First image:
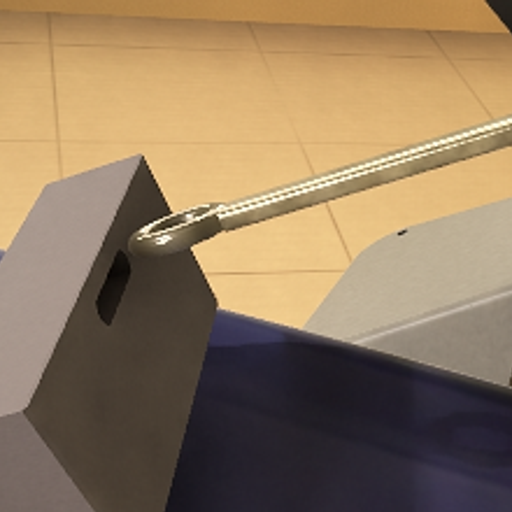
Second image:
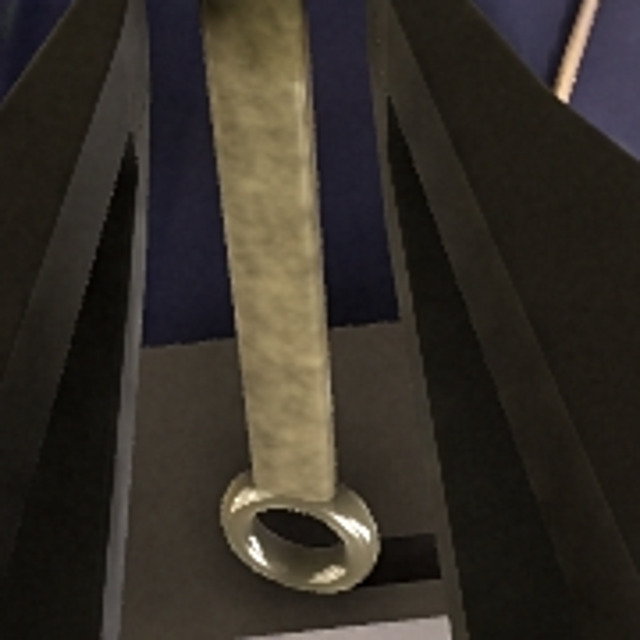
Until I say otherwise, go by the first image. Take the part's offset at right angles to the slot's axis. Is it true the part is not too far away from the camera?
No

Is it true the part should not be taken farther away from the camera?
Yes

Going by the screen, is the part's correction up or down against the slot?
The correction is down on the screen.

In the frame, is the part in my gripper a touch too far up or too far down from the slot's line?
up

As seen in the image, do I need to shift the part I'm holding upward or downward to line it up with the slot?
downward

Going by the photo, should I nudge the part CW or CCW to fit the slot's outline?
Nudge it 14° CCW.

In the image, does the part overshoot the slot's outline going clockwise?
Yes.
